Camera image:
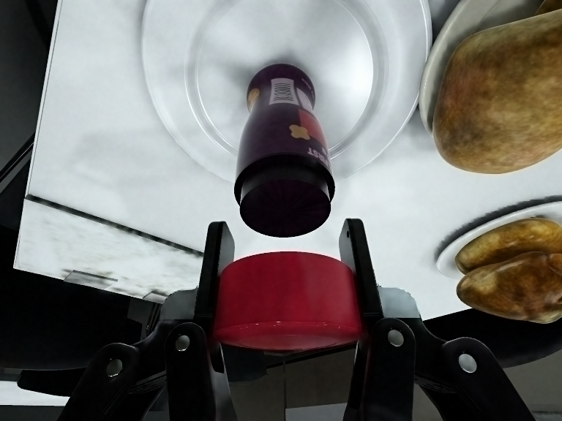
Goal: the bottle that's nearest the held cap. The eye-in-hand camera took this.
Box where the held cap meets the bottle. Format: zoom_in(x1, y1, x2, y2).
zoom_in(150, 130, 390, 370)
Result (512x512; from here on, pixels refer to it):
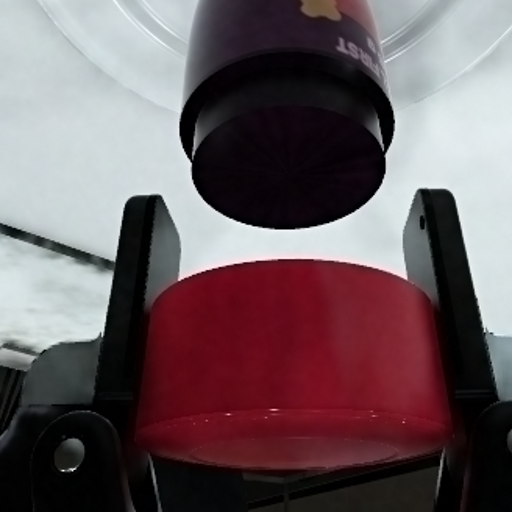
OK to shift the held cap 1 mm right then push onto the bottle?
Not yet. Swing the held cap's rear end 5 deg toward the camera, pivoting on its leading end. Then make that move, and guide it straight on.
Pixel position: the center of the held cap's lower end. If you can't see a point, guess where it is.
(291, 318)
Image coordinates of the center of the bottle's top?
(288, 175)
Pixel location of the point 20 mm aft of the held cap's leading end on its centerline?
(293, 439)
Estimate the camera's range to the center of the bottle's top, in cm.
12.3 cm
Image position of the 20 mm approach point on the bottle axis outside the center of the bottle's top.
(291, 255)
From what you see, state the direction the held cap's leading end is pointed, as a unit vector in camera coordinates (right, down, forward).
[0.00, -0.83, 0.56]
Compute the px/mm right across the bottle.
4.6
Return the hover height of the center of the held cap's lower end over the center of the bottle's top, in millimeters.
33 mm
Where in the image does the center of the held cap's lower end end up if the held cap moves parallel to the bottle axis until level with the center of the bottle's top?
(286, 176)
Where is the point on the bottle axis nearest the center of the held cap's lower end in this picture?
(294, 317)
